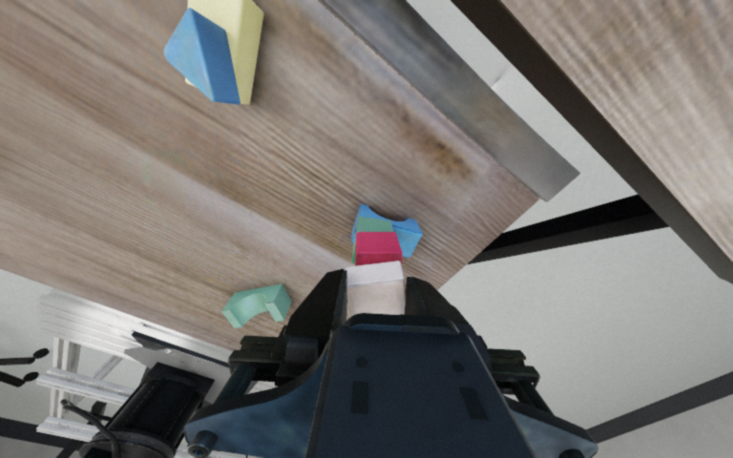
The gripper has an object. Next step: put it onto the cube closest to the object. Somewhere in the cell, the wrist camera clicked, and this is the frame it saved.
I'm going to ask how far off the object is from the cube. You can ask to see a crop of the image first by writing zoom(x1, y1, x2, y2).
zoom(330, 220, 430, 320)
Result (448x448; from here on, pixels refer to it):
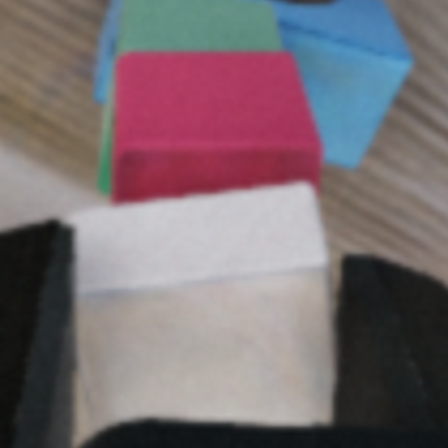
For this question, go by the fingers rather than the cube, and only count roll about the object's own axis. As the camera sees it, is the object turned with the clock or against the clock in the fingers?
against
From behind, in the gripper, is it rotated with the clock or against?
against
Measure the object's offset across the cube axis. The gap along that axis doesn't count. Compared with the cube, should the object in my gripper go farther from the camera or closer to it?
It should go farther from the camera.
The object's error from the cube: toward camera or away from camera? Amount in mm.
Toward camera, 4.6 mm.
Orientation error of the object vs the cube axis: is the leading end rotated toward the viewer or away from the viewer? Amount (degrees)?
2° toward
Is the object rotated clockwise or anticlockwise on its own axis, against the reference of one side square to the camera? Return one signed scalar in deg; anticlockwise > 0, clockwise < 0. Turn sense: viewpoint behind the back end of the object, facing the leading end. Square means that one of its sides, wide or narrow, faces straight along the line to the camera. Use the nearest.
+6
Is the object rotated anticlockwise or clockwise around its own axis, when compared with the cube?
Anticlockwise
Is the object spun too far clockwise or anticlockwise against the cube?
anticlockwise
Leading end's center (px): (204, 282)
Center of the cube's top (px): (213, 234)
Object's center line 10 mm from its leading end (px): (206, 341)
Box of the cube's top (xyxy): [111, 144, 325, 315]
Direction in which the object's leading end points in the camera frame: [0.00, -0.49, 0.87]
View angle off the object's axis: 43°
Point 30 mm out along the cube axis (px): (227, 400)
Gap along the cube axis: 14.9 mm
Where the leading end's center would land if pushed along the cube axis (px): (199, 210)
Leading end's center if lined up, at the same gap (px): (219, 308)
